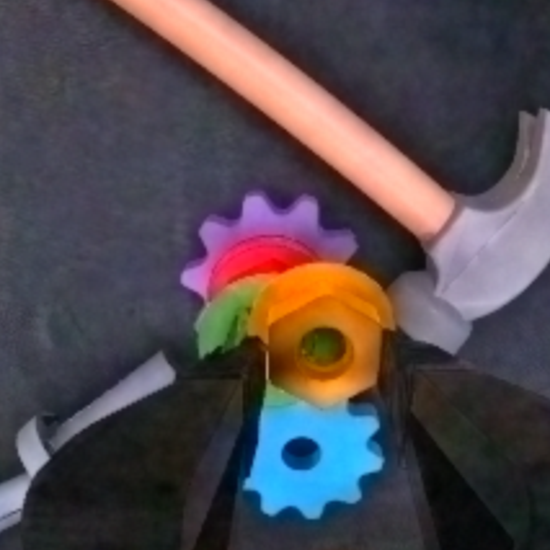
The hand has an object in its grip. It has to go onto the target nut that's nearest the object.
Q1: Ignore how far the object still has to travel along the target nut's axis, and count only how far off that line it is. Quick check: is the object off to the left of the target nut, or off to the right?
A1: It's off to the right.
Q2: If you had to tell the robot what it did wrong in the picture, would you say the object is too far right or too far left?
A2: I'd say it's too far right.
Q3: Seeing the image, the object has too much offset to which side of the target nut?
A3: The right
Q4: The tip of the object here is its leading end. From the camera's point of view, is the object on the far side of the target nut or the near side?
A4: The near side
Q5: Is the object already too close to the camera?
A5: Yes
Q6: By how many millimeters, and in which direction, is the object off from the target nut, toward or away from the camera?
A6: 4.2 mm toward the camera
